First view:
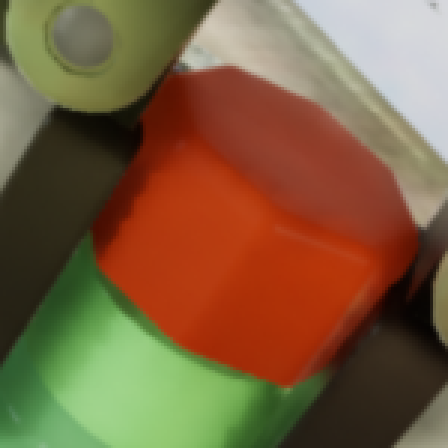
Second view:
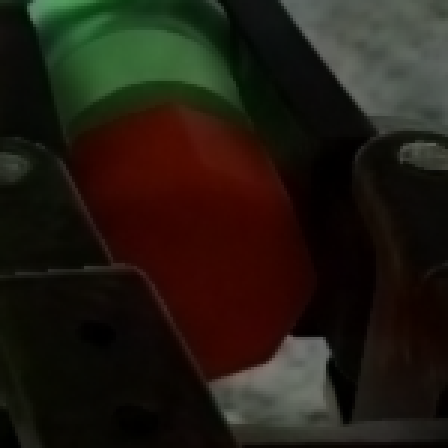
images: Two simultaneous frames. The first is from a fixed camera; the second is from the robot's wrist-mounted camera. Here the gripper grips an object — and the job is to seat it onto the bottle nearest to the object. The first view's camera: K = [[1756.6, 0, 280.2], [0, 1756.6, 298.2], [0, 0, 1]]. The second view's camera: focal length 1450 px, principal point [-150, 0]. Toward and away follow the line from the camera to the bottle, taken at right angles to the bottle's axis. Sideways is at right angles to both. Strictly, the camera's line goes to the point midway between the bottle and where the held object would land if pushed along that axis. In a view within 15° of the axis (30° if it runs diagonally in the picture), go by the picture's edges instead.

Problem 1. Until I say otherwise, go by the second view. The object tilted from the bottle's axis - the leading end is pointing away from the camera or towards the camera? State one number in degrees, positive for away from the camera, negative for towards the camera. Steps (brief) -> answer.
If it were straight, the object would be seen about 34° from end-on
It's seen about 34° from end-on
Its tail end leans 34 - 34 = 0°
Final answer: 0

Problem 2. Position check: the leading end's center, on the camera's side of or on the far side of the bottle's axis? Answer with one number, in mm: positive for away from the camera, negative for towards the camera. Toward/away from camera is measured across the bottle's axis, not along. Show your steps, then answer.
The second view: leading end at [161, 212], bottle at [154, 176]
The first view: leading end at [214, 278], bottle at [200, 288]
Let g be the gap along the axis, d the offset away from the second view's camera, and s the offset to the right in the second view
s ≈ -0.6 mm
In the second view it looks 3.5 mm out along the axis: 0.55 g + 0.84 d = 3.5
In the first view it looks 1.3 mm out along the axis: 0.88 g - 0.43 d + 0.21 s = 1.3
Solving: g = 2.8 mm, d = 2.4 mm
Final answer: 2.4

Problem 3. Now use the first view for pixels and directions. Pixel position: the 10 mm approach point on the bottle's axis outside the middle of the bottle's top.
[262, 198]

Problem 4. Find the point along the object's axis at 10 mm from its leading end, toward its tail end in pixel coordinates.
[277, 186]

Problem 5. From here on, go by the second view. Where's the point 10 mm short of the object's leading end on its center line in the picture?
[183, 269]

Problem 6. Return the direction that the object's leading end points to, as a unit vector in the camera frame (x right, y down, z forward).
[-0.01, -0.40, 0.92]

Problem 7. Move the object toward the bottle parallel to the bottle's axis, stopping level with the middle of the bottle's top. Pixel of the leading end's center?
[155, 197]

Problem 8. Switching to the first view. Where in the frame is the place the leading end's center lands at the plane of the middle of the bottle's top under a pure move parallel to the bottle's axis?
[197, 303]
